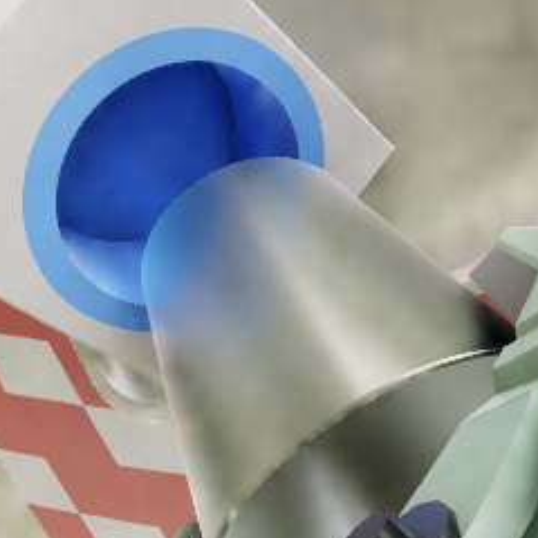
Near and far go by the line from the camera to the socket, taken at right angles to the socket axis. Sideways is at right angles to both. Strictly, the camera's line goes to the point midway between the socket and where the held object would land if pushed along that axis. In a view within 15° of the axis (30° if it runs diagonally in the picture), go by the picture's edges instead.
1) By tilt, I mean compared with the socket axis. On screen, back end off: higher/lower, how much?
Lower, 9.9°
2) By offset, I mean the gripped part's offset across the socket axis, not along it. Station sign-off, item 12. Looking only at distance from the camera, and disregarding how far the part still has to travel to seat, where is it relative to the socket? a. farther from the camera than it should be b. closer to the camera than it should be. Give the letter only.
a
